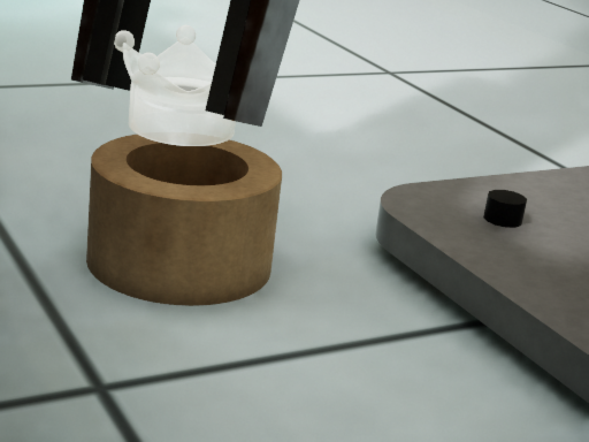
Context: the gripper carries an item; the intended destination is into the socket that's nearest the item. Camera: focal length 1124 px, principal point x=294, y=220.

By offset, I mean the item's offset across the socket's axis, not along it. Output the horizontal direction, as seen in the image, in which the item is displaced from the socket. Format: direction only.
left
